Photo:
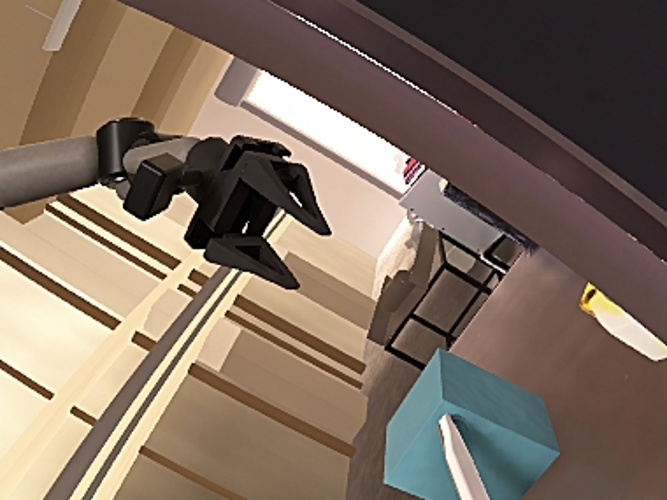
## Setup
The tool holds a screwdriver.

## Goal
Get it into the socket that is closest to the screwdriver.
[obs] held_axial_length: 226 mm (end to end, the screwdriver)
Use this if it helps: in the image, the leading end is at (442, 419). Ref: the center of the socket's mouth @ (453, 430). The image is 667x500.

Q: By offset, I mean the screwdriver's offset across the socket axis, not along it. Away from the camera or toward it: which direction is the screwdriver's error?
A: Toward the camera.
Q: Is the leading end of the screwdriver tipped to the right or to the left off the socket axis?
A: Left
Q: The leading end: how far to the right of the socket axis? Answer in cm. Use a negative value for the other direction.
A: -0.35
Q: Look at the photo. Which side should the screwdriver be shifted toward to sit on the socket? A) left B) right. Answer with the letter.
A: B
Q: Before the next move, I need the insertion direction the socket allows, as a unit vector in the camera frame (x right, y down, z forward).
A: [-0.06, -0.45, 0.89]
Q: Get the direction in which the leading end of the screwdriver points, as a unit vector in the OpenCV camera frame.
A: [-0.23, -0.43, 0.88]
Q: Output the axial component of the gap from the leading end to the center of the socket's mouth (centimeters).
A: 0.48 cm
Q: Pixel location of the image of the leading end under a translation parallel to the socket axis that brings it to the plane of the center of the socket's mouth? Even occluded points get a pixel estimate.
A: (441, 411)
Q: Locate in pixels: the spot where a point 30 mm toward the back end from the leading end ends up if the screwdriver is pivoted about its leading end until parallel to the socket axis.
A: (446, 477)
